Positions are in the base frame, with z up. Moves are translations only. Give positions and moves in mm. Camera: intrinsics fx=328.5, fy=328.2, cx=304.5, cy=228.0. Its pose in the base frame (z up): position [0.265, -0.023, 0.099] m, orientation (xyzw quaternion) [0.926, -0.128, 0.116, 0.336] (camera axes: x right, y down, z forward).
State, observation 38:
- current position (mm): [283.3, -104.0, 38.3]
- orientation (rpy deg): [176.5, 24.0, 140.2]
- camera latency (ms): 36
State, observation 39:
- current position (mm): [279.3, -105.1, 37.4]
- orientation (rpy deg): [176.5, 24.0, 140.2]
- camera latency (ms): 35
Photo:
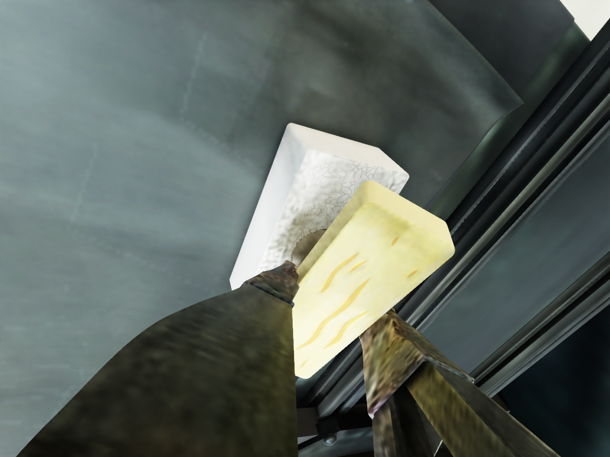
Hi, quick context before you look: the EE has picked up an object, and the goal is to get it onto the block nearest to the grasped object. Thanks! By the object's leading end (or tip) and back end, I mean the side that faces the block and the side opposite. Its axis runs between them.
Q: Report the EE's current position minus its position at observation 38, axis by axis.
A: [-4.0, -1.1, -0.9]
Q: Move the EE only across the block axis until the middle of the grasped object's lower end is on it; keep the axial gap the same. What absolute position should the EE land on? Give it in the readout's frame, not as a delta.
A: [280.0, -103.7, 37.4]
